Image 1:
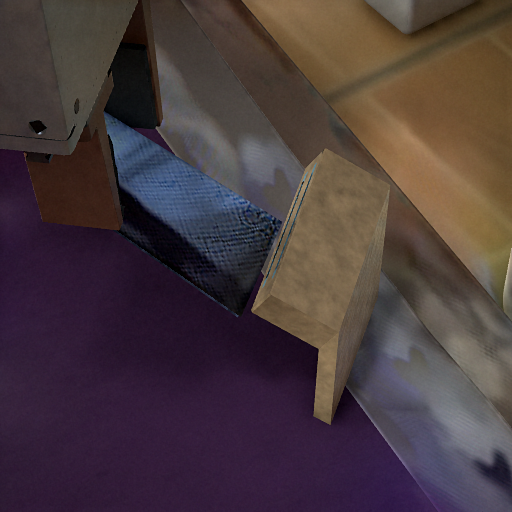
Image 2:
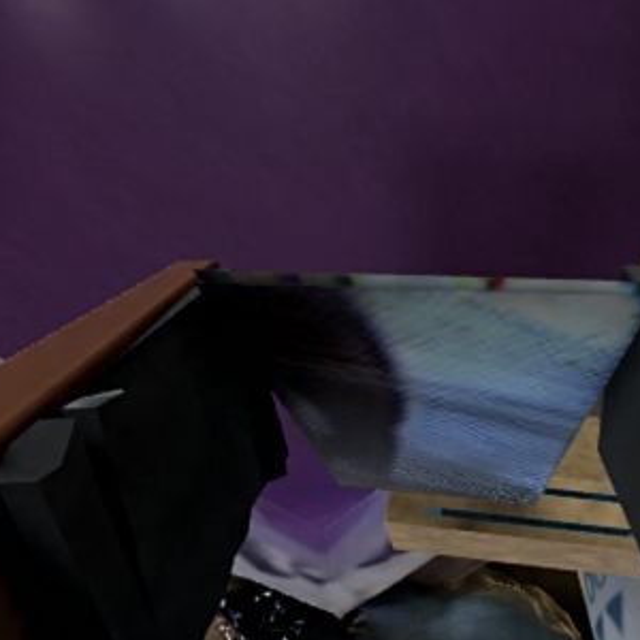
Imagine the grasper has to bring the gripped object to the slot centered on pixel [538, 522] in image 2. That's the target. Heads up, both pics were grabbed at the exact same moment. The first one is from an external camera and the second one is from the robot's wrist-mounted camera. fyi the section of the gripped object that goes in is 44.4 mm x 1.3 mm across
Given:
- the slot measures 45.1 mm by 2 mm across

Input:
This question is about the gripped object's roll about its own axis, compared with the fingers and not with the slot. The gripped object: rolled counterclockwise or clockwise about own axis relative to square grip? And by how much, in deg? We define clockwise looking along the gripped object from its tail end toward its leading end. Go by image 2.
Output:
Clockwise, 7 deg
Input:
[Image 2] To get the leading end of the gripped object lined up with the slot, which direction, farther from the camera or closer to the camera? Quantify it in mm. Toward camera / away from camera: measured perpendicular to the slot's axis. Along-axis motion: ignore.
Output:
0 mm
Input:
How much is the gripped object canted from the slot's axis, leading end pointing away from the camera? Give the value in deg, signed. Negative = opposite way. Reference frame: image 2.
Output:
+5
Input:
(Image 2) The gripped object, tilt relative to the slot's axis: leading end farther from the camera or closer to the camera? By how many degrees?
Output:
Farther, 5 deg
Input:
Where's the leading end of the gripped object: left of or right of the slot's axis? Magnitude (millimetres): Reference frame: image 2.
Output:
Left, 24 mm
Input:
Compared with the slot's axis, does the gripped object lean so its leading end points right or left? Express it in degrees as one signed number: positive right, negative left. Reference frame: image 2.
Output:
-2
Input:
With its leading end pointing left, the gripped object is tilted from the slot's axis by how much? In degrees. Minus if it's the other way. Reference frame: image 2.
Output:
+2
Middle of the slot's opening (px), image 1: (294, 219)
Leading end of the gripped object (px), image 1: (263, 270)
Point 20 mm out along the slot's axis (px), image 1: (246, 192)
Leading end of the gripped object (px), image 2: (439, 494)
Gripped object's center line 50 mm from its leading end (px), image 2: (434, 421)
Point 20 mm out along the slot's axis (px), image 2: (552, 496)
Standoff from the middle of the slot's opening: 3 mm
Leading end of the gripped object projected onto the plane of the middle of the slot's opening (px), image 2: (439, 498)
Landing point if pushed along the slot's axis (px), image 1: (271, 274)
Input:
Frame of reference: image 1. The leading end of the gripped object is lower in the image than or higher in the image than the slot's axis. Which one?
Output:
Lower
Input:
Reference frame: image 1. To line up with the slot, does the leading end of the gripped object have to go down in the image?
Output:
No
